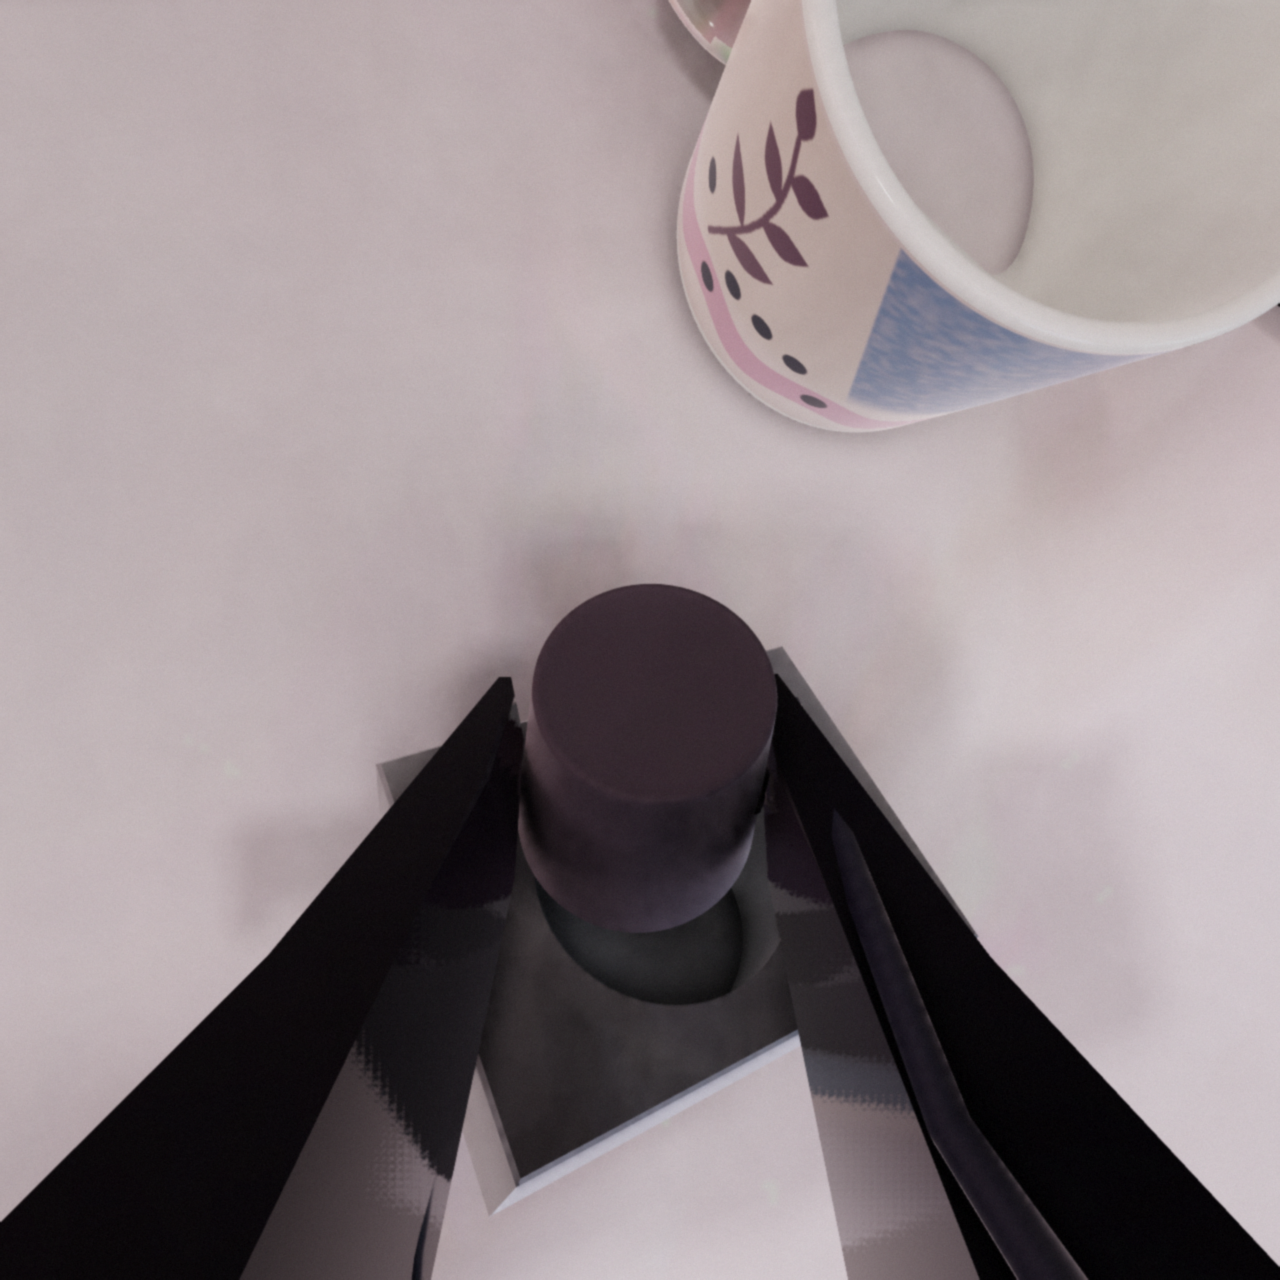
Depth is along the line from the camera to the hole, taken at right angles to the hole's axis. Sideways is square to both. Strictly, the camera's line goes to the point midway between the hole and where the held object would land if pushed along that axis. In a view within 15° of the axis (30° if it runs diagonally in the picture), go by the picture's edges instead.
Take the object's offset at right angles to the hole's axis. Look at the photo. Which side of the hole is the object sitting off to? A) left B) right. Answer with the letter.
A
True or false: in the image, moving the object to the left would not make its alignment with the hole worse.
False
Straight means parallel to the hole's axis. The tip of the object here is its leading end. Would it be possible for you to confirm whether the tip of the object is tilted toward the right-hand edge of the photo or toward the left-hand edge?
It is tilted toward the right-hand edge.
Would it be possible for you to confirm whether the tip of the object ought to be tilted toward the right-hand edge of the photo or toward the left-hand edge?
It ought to be tilted toward the left-hand edge.
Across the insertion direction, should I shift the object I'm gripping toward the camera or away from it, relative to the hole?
I should shift it toward the camera.
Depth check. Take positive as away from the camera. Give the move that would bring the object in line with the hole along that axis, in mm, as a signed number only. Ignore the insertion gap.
-1
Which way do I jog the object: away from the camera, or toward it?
toward
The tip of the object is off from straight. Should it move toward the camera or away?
toward
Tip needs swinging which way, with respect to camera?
Toward the camera.
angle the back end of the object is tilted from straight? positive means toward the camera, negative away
+11.9°
